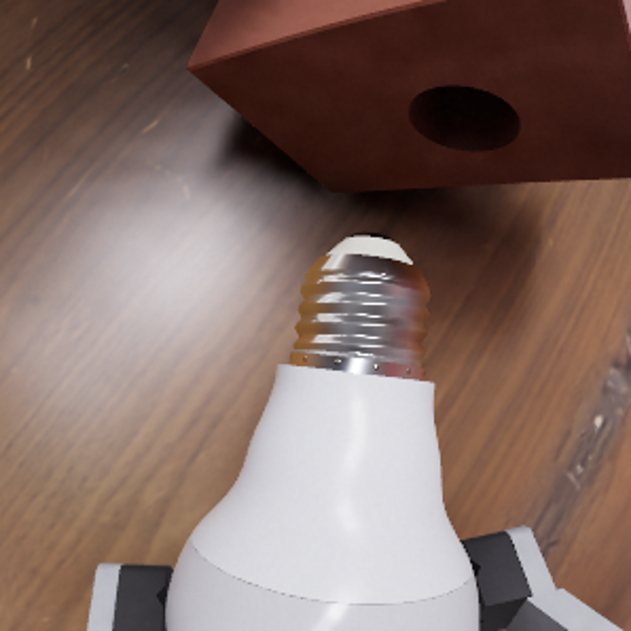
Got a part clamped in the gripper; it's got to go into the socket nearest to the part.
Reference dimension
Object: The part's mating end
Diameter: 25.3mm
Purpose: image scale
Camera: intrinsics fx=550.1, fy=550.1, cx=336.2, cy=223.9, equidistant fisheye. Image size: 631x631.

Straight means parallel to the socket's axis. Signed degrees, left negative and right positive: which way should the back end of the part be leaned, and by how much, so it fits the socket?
-6°
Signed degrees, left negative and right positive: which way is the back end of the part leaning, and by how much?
+6°
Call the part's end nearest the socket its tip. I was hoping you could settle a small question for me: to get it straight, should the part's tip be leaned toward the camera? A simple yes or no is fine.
No
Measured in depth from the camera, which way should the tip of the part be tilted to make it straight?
Away from the camera
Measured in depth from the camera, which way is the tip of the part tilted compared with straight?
Toward the camera
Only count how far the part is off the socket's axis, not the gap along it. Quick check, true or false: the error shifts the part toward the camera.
True
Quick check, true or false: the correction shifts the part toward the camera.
False
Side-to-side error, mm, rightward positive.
-14.4 mm
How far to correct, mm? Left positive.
-14.4 mm
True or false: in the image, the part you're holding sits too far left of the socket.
True
